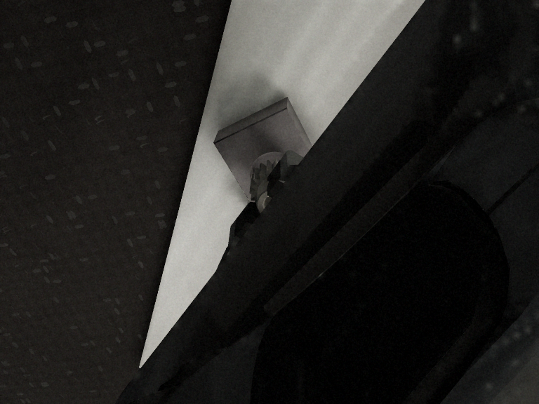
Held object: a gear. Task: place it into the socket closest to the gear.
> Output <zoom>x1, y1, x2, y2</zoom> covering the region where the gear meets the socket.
<zoom>220, 130, 320, 230</zoom>
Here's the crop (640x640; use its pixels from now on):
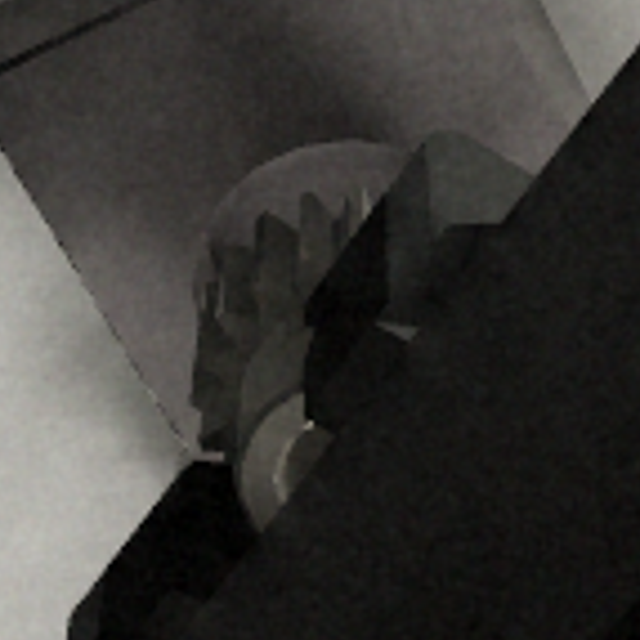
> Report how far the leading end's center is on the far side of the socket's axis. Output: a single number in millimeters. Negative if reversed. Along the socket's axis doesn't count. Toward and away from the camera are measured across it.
-3
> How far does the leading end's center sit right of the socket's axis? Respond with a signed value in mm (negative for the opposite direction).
1
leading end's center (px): (358, 330)
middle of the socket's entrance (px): (353, 290)
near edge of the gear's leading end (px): (370, 186)
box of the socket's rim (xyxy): [193, 141, 516, 430]
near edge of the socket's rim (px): (366, 141)
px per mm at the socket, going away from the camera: 11.9
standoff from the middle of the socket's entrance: 11 mm
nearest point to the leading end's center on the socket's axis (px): (347, 361)
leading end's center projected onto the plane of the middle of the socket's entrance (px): (364, 259)
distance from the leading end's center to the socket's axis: 3 mm
